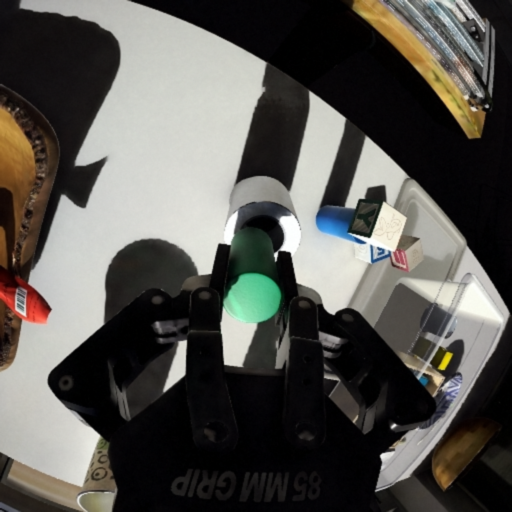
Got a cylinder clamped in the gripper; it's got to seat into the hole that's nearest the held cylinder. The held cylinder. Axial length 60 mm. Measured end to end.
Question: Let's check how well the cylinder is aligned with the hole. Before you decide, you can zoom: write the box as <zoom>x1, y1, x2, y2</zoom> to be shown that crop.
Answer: <zoom>150, 150, 330, 330</zoom>
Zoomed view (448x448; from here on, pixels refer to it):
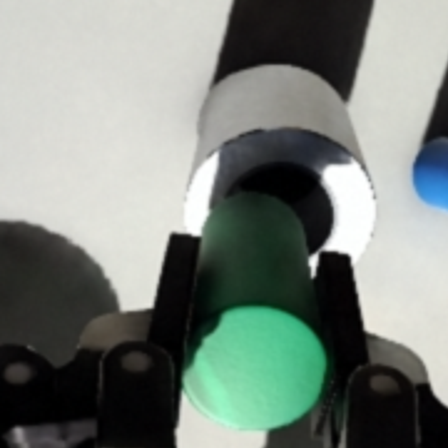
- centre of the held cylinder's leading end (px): (252, 243)
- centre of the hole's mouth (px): (280, 218)
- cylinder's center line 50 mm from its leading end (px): (252, 339)
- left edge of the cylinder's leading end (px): (197, 244)
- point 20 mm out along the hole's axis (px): (282, 257)
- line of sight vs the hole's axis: 29°
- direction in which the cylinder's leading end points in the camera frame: [-0.02, -0.41, 0.91]
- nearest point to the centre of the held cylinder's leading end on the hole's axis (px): (280, 228)
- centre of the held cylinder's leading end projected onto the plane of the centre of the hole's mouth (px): (252, 232)

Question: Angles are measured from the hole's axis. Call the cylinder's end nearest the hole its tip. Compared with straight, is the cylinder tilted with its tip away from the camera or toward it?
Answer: It's tilted with its tip away from the camera.

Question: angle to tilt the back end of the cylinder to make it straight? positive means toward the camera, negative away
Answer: -9°

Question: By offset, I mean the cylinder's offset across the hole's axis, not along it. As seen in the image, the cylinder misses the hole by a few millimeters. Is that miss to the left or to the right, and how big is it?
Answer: To the left, 7.7 mm

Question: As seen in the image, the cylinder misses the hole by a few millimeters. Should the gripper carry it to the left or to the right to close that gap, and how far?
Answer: To the right, 7.7 mm

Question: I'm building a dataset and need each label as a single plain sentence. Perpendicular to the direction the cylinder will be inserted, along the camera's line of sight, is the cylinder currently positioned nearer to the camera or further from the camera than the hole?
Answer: It is positioned further from the camera.

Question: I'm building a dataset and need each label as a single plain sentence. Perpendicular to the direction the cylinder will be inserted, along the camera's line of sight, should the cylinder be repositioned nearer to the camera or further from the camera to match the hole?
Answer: It should be repositioned nearer to the camera.
